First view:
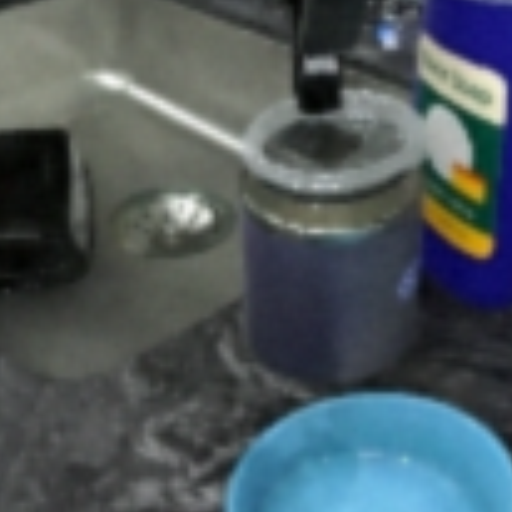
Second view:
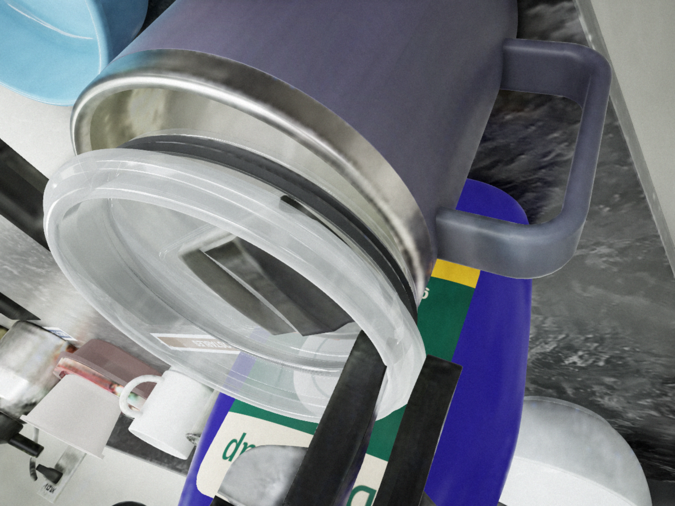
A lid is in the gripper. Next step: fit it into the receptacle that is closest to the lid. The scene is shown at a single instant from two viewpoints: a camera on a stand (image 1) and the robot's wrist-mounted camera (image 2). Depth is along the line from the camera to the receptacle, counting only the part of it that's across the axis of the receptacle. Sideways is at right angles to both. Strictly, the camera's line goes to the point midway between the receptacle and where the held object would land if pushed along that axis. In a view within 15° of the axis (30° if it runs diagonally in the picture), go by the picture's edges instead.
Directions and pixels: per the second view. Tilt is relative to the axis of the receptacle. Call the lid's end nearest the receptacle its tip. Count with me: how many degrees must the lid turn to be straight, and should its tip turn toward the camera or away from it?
3 degrees, toward the camera.
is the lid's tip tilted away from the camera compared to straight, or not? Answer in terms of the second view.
yes
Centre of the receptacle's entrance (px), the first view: (332, 176)
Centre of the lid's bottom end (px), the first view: (335, 163)
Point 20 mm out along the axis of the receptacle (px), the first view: (332, 141)
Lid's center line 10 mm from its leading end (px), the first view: (334, 146)
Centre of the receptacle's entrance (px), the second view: (239, 238)
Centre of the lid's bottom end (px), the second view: (258, 263)
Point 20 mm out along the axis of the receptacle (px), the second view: (195, 307)
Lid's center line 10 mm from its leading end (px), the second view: (238, 296)
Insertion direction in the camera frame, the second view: [0.39, -0.77, 0.51]
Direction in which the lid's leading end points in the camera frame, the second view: [0.37, -0.74, 0.56]
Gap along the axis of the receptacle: 3.3 mm
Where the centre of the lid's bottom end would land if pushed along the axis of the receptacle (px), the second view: (264, 252)
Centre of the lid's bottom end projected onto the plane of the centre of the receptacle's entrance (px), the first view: (335, 169)
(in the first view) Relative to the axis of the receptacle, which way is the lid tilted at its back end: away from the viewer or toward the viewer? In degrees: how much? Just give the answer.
1 degree away
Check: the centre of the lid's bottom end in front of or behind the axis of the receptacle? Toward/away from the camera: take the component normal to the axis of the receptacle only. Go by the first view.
Behind
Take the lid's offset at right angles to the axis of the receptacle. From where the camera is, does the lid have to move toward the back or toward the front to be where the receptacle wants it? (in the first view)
front
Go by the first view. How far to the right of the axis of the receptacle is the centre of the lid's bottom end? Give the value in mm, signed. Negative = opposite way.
1.5
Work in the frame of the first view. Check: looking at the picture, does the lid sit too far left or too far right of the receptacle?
Too far right
